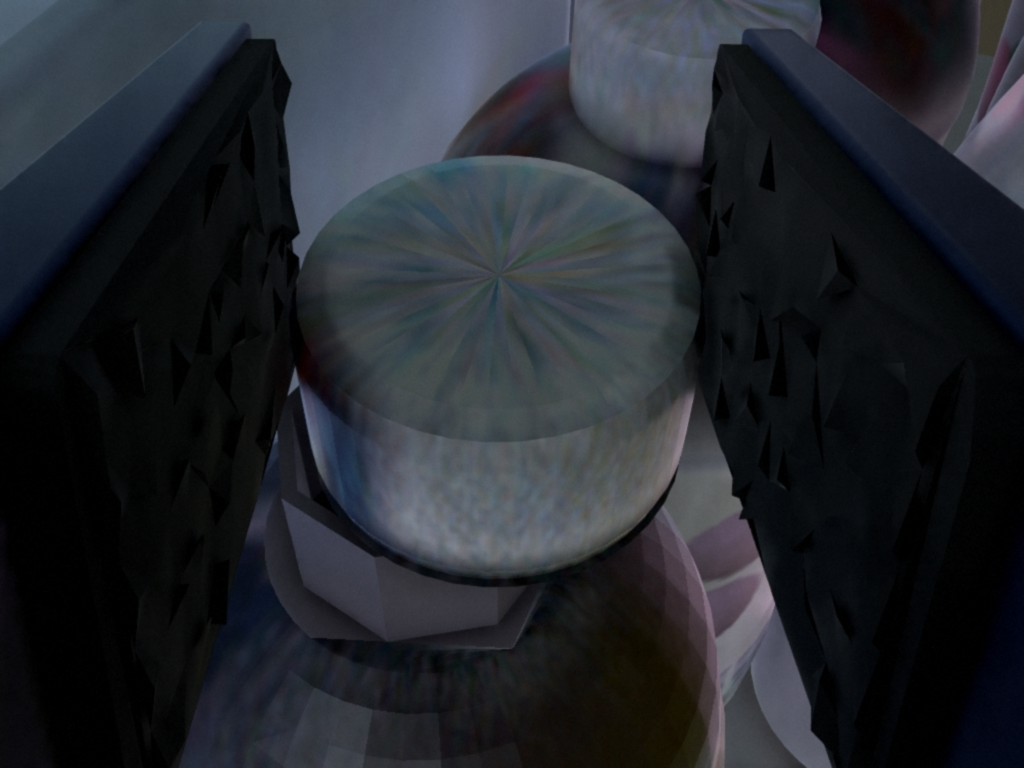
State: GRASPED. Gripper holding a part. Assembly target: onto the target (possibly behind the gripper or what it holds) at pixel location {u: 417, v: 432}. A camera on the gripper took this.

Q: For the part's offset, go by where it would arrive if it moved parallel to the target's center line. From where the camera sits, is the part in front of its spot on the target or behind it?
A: in front
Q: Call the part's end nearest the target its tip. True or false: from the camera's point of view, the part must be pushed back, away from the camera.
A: True
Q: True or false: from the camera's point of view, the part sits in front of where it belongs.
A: True
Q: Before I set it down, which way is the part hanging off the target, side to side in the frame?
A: Right
